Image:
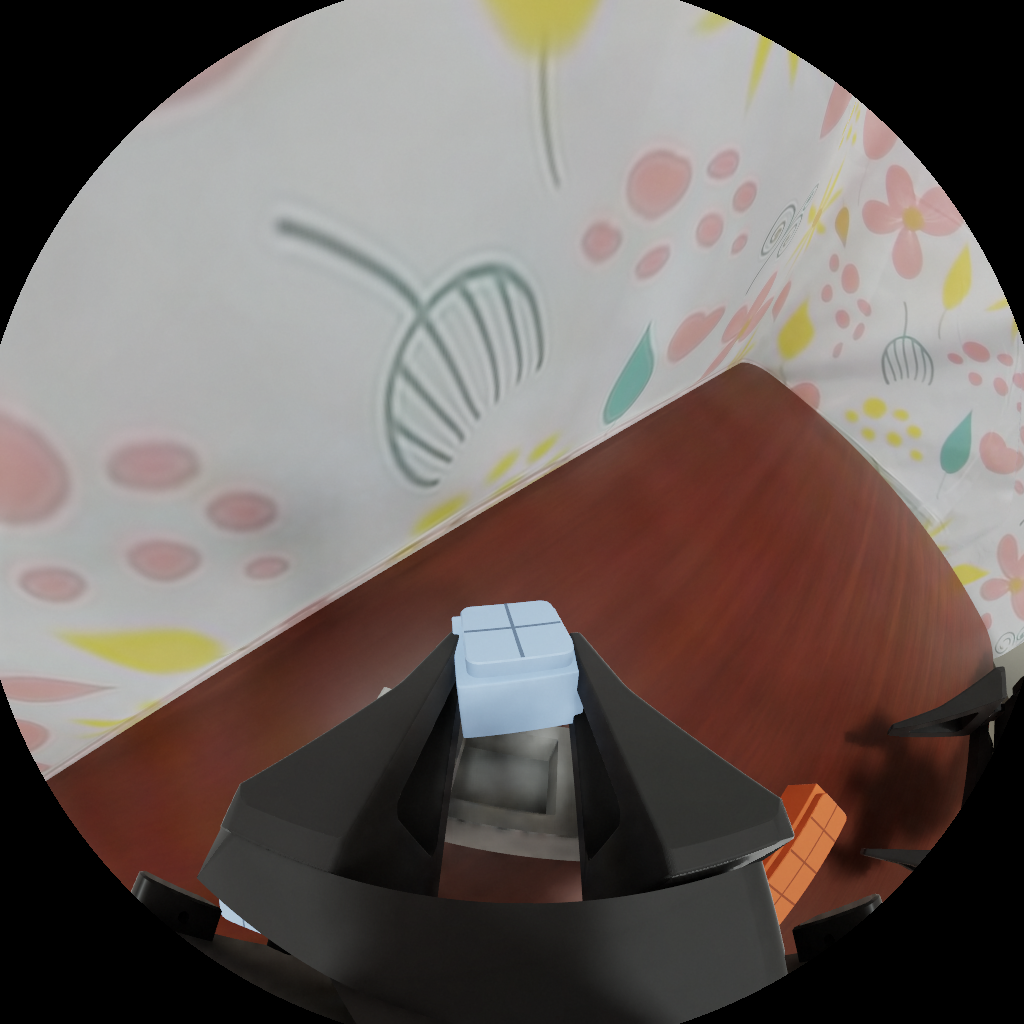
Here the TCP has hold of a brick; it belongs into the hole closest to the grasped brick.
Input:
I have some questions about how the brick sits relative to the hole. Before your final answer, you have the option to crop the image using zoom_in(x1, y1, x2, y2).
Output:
zoom_in(320, 580, 660, 920)
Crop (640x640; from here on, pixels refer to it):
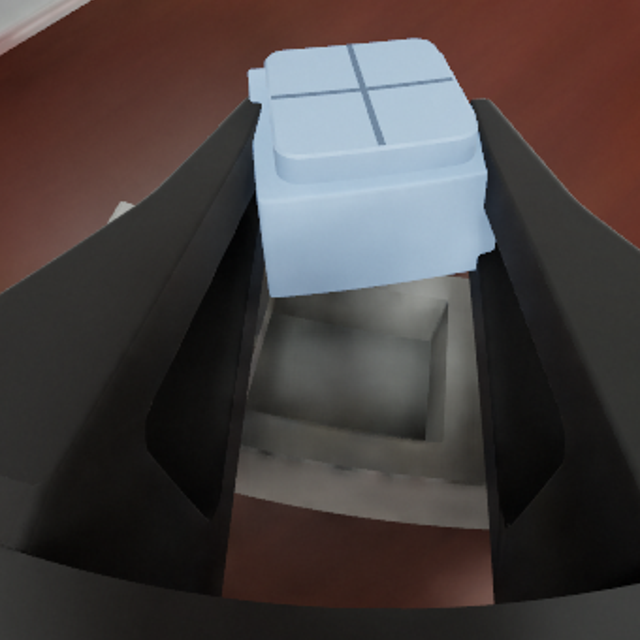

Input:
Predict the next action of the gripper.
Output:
Tilt the brick's back end 10° to the right, pivoting on its leading end. Twist it 17° clockwise, as seen from its back end. Shift the brick 4.3 mm to the right and 7.9 mm nearer to the camera. Then push it straight in.

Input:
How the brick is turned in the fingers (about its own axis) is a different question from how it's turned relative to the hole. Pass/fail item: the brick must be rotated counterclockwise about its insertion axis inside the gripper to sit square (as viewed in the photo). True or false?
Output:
False

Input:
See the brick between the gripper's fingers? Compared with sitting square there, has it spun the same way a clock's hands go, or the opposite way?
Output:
It has spun the opposite way to a clock's hands, by 12°.

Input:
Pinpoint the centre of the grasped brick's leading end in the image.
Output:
[364, 212]

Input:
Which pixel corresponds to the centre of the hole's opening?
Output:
[353, 352]

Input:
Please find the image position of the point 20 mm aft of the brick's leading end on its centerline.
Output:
[363, 112]

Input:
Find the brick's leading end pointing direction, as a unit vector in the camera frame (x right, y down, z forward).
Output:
[0.01, 0.96, 0.28]

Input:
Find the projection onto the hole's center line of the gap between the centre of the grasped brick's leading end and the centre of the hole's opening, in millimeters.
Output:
27.6 mm

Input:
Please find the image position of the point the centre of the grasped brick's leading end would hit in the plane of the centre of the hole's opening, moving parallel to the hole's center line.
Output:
[338, 314]

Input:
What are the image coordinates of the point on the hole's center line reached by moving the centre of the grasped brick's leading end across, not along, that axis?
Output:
[382, 253]

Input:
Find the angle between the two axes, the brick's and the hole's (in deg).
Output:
10°
